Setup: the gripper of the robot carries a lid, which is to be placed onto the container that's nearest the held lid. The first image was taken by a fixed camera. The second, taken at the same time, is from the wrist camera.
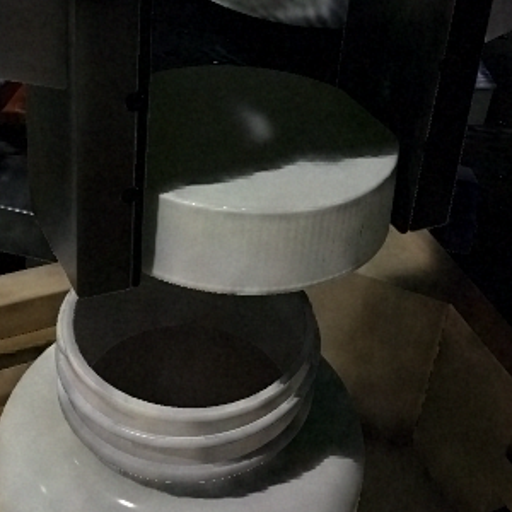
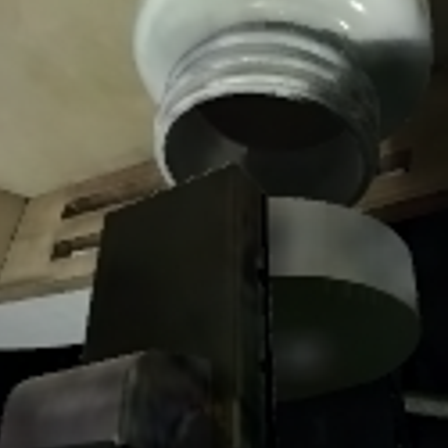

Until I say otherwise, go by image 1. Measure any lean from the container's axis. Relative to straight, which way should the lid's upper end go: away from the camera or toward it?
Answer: Its upper end should go toward the camera.
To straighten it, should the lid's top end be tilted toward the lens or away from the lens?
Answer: Toward the lens, 7 degrees.
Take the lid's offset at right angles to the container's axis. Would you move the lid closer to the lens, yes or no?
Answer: Yes
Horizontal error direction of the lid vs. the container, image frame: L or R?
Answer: R
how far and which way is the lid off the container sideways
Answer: 5.4 mm right
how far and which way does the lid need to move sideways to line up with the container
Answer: 5.4 mm left
